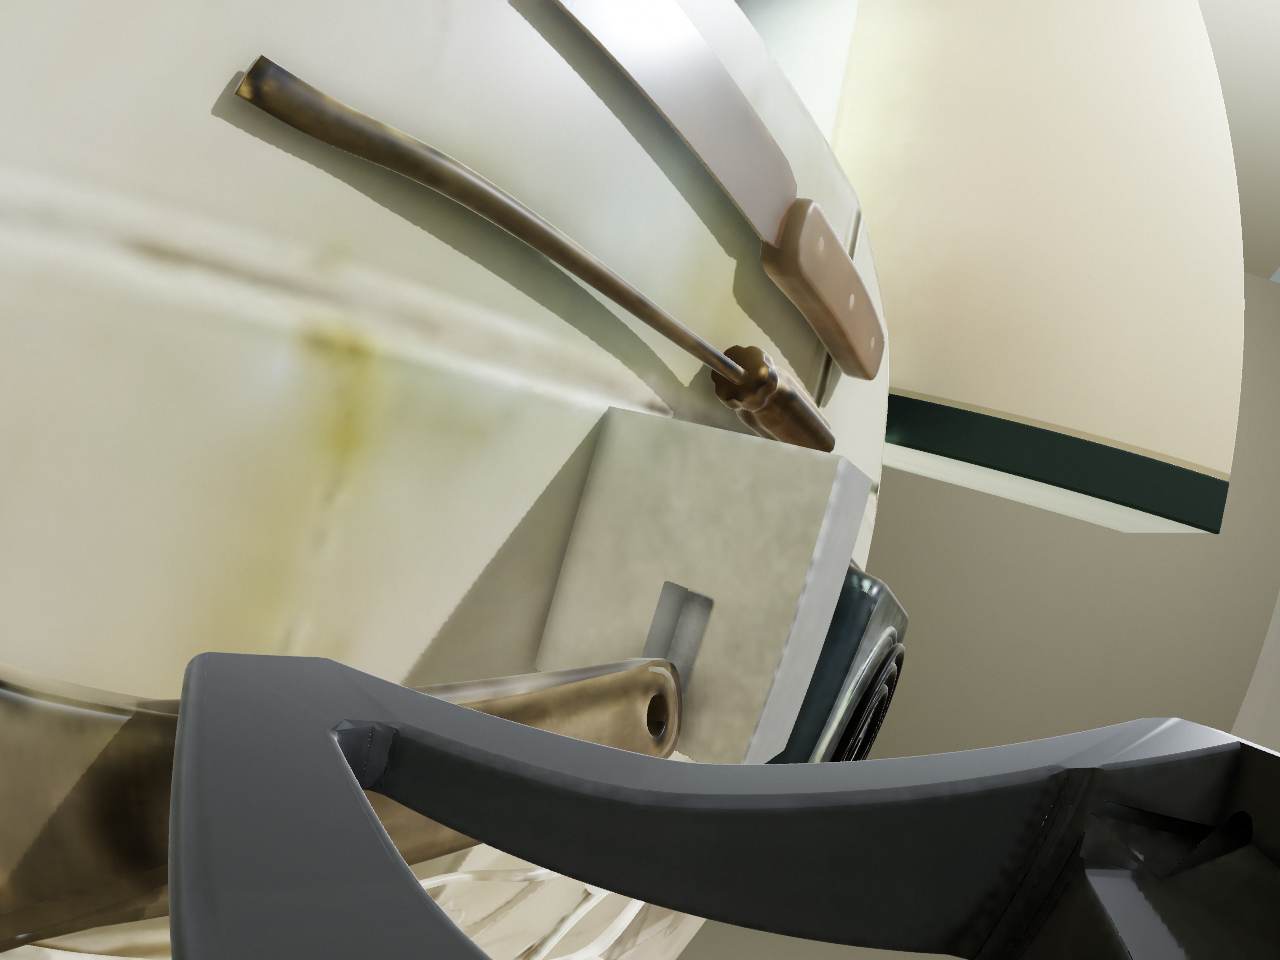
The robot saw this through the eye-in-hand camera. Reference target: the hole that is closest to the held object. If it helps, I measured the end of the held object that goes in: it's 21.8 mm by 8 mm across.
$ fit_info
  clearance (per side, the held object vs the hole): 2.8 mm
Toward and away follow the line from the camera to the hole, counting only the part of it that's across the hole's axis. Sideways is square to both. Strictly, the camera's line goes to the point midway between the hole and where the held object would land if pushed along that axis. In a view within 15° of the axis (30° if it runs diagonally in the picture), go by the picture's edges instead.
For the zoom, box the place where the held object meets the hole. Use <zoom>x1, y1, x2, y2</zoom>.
<zoom>460, 420, 890, 850</zoom>
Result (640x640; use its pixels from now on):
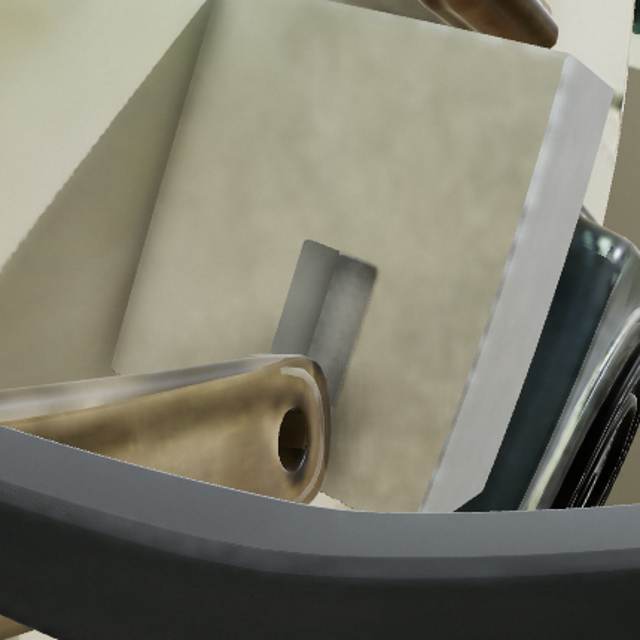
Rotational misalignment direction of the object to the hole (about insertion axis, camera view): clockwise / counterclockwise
counterclockwise
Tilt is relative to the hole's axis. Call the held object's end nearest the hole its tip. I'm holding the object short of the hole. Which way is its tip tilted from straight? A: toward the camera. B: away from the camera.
B
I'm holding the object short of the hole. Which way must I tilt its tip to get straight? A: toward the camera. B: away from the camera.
A
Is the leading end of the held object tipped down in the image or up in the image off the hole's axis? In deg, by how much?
1° down
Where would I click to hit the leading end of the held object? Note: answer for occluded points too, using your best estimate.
[308, 423]
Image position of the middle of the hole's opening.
[315, 336]
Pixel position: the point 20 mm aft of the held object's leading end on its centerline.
[238, 443]
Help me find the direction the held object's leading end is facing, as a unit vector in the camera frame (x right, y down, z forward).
[0.47, 0.21, 0.86]
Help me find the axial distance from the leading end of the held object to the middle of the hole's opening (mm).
6
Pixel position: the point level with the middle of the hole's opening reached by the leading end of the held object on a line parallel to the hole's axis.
[328, 417]
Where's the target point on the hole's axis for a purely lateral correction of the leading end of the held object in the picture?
[294, 339]
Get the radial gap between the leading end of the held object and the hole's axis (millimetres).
13
